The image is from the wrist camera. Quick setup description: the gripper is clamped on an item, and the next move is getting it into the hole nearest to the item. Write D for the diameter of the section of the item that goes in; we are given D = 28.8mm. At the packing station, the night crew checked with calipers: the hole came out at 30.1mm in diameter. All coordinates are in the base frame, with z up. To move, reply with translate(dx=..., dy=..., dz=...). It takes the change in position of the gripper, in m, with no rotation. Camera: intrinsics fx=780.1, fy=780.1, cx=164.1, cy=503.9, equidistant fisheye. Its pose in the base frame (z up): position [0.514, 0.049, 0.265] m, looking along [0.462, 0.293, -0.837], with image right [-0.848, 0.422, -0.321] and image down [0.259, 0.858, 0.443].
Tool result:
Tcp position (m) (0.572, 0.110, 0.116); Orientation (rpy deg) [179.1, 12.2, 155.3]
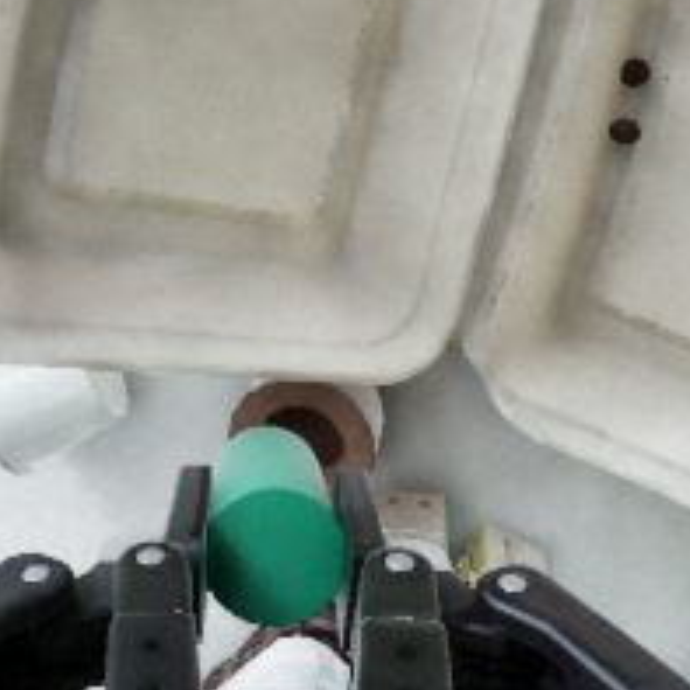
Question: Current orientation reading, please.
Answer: [179.1, 12.2, 155.3]
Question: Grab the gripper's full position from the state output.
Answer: (0.572, 0.110, 0.116)
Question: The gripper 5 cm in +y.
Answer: translate(dx=0.000, dy=0.050, dz=0.000)
